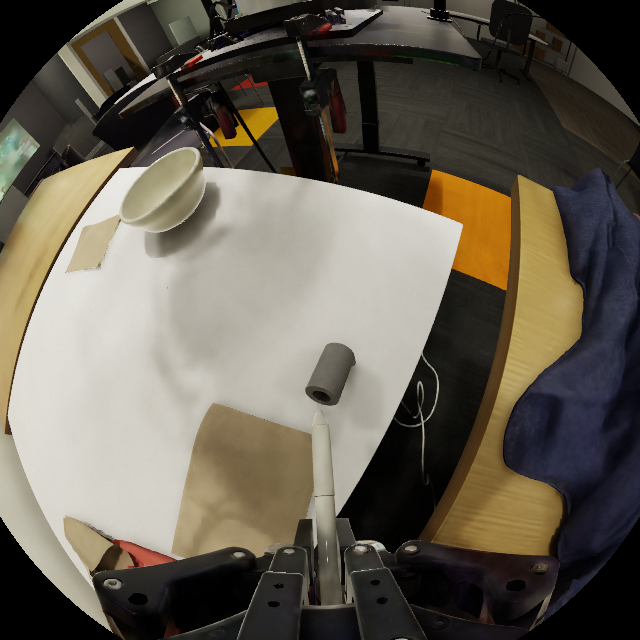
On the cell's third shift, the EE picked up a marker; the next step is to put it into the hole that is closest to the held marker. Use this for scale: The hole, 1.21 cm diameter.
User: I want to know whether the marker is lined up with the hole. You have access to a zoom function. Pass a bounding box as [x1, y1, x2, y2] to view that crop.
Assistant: [260, 370, 380, 490]
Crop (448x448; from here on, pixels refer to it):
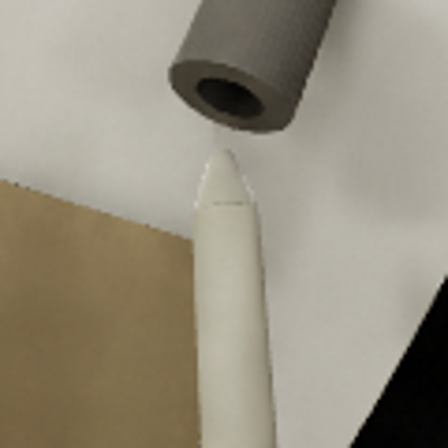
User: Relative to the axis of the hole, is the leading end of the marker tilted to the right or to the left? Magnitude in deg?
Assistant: left, 23.0 degrees
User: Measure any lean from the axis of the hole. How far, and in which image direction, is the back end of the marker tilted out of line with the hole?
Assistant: 23.0° to the right
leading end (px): (222, 152)
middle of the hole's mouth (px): (229, 98)
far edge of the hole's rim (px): (223, 112)
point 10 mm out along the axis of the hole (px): (208, 148)
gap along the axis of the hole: 10 mm
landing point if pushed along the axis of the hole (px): (242, 103)
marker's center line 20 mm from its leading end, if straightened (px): (176, 260)
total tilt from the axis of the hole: 23.3 degrees
